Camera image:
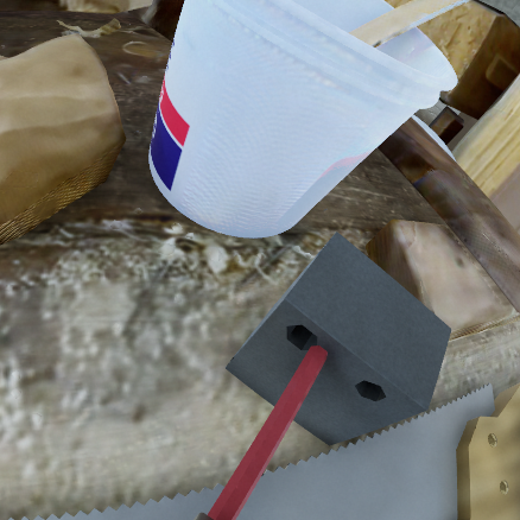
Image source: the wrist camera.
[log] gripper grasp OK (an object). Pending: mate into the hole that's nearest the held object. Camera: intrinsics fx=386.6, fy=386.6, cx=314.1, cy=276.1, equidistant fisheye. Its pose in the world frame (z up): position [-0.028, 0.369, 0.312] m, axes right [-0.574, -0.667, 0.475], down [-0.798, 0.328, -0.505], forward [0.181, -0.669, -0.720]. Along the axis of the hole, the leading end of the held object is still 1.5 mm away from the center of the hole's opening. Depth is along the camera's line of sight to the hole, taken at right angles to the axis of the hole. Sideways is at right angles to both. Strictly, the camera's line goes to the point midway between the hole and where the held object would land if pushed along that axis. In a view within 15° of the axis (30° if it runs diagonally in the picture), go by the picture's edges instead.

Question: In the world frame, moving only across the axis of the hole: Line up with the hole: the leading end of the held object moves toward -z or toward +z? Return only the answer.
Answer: -z
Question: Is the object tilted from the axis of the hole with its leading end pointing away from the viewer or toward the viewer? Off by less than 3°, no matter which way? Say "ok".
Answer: Away
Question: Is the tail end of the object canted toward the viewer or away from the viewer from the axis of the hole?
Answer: Toward
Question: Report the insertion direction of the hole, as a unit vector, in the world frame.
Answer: [0.34, -0.94, 0.00]
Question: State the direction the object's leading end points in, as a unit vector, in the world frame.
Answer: [0.34, -0.94, -0.08]
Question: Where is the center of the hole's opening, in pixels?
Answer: (301, 338)
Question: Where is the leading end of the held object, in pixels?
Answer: (318, 352)
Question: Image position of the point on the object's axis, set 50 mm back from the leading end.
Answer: (232, 498)
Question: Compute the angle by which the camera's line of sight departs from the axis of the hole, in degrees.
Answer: 54.9°
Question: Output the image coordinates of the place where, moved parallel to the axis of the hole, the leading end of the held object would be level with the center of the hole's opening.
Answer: (320, 348)
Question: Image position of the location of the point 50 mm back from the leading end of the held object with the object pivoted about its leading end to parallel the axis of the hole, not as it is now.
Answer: (226, 499)
